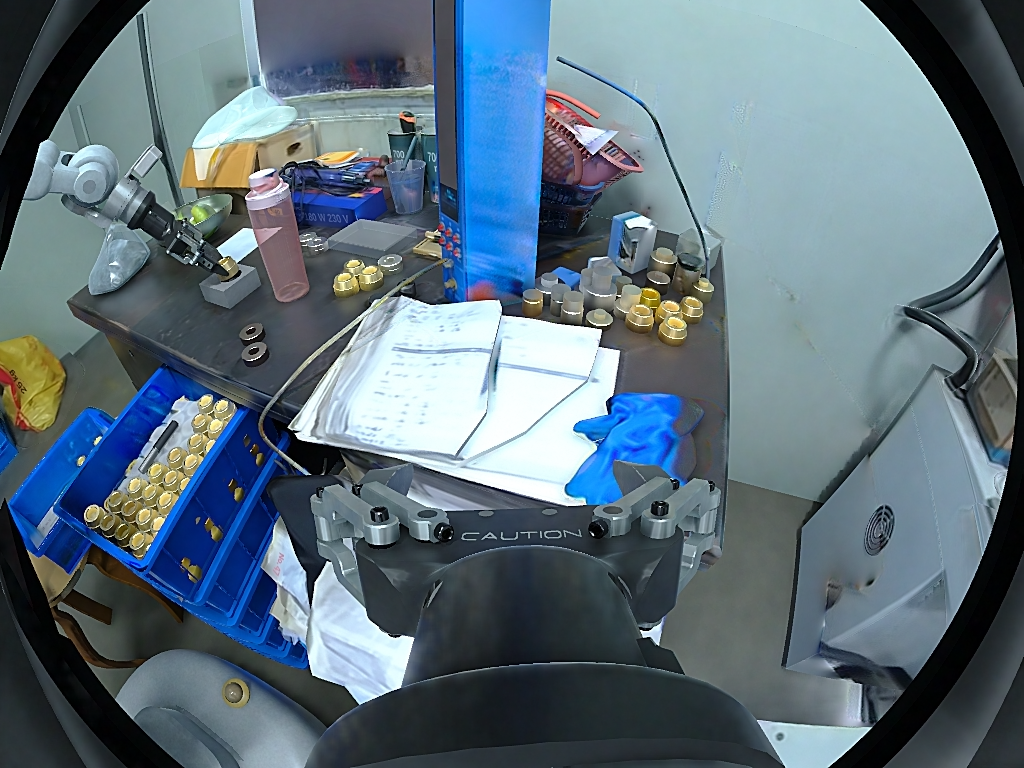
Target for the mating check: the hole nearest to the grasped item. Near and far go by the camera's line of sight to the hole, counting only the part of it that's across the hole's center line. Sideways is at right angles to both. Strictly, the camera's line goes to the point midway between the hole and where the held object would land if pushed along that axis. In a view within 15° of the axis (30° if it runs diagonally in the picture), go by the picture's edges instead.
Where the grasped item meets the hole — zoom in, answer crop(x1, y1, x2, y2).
crop(170, 220, 270, 320)
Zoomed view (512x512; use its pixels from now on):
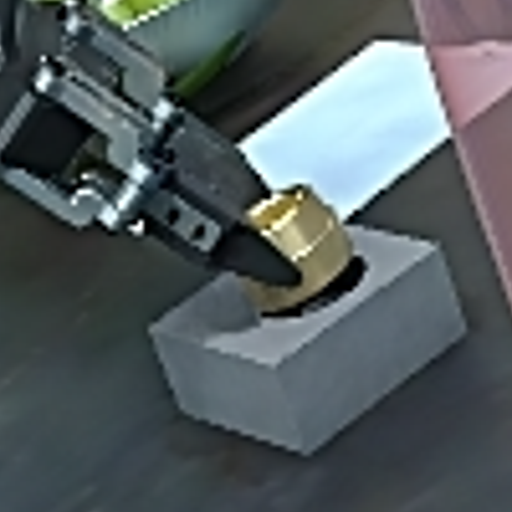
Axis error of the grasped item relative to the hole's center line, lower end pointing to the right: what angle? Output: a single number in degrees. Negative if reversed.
9
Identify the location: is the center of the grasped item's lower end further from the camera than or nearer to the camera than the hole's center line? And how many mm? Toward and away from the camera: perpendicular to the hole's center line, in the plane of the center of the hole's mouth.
Unclear from this view: probably between 12 mm nearer and 6 mm further. I'd look again from closer, or from another side.
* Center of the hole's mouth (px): (312, 286)
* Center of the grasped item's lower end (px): (304, 276)
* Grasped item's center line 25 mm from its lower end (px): (272, 217)
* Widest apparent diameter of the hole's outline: 118 px
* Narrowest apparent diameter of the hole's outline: 48 px
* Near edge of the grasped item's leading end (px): (311, 296)
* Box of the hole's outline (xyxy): [258, 254, 367, 319]
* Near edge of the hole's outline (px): (320, 309)
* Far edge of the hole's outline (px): (304, 264)
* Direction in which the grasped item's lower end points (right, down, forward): [0.14, 0.67, 0.73]
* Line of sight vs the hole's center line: 66°
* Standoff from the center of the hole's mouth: 5 mm
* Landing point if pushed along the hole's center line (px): (309, 289)
